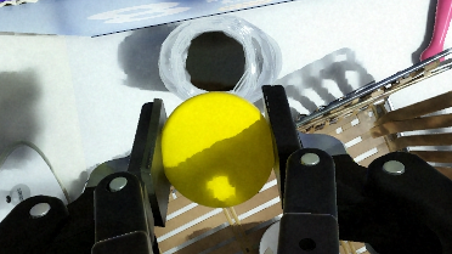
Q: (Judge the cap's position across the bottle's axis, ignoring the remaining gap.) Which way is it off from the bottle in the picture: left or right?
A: Right
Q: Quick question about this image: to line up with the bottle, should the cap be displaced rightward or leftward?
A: It should be displaced leftward.
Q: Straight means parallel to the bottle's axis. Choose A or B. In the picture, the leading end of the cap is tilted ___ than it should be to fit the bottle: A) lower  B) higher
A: A
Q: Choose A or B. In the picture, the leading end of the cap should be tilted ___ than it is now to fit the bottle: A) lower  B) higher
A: B
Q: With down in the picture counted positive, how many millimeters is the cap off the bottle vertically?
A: 26 mm
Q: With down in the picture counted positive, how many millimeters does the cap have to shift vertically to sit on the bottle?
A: -26 mm
